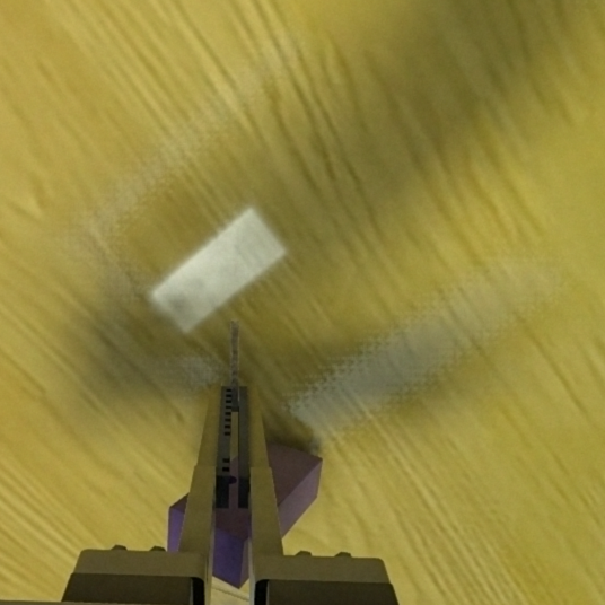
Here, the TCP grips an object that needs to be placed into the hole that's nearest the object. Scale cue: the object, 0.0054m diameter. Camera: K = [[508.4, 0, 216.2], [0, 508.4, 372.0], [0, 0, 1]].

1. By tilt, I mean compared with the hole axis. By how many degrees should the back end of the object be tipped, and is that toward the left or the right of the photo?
3.7°, toward the right.

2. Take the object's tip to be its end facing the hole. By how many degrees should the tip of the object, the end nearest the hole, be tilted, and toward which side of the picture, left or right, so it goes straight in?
3.7° to the left

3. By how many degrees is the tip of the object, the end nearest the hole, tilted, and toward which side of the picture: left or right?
3.7° to the right

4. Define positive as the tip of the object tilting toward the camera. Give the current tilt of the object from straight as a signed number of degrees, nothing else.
-6.5

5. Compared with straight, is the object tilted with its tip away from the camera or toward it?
It's tilted with its tip away from the camera.

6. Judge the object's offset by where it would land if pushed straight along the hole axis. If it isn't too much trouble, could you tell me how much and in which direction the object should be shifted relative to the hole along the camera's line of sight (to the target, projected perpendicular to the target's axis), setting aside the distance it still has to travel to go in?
3.5 mm toward the camera
